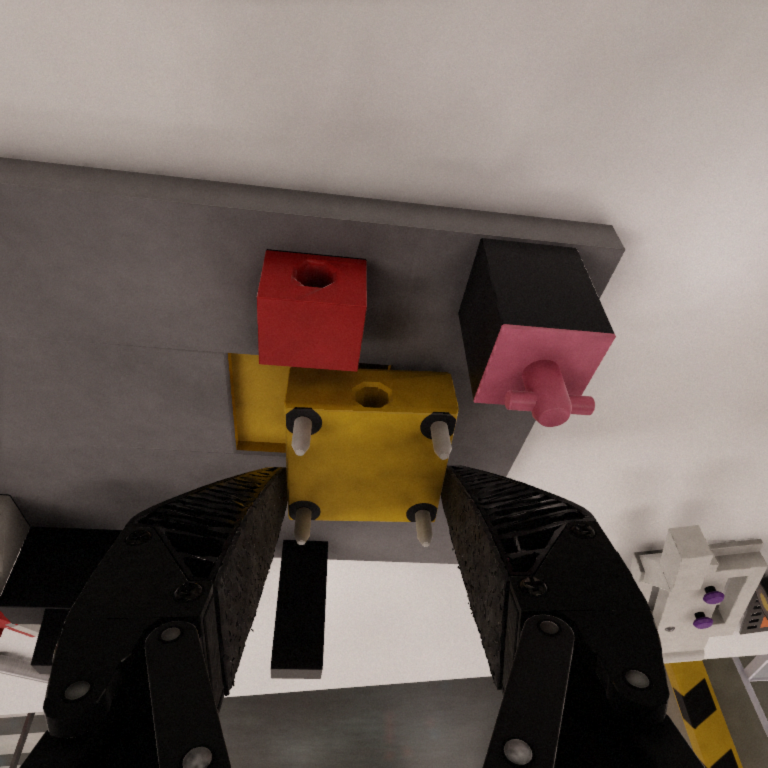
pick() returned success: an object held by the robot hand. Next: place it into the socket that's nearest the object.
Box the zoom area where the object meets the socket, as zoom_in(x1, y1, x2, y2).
zoom_in(110, 230, 550, 670)
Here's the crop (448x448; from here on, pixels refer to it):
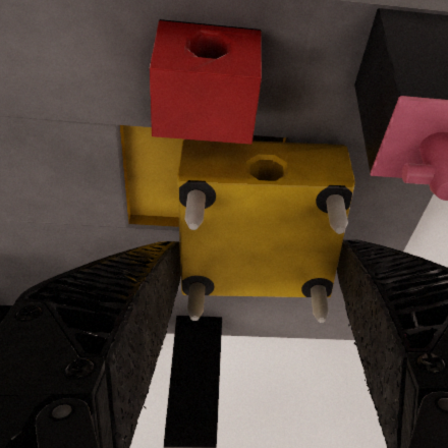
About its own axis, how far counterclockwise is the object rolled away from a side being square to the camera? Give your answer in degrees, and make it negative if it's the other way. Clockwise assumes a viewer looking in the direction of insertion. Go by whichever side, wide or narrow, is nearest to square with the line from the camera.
-5
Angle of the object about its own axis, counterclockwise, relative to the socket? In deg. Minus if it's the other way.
+3
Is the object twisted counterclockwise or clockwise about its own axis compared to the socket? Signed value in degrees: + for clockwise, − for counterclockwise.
-3
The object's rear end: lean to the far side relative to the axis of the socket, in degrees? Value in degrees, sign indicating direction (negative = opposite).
-9
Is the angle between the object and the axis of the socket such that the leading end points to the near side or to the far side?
Far side
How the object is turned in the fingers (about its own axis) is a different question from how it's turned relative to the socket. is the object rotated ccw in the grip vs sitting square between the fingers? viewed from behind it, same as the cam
no
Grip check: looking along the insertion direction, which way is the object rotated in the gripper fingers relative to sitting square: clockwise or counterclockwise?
Clockwise
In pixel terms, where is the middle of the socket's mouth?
x=201, y=186
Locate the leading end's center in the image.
x=260, y=200
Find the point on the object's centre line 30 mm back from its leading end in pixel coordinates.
x=262, y=276
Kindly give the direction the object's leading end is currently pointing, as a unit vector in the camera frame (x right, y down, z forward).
[-0.04, -0.62, 0.79]
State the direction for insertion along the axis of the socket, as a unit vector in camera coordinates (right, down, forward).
[-0.03, -0.74, 0.68]
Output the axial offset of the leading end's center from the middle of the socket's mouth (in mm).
5.4 mm
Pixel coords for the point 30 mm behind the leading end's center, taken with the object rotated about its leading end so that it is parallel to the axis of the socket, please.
x=261, y=287
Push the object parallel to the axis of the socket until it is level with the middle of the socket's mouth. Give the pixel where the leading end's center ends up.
x=260, y=186
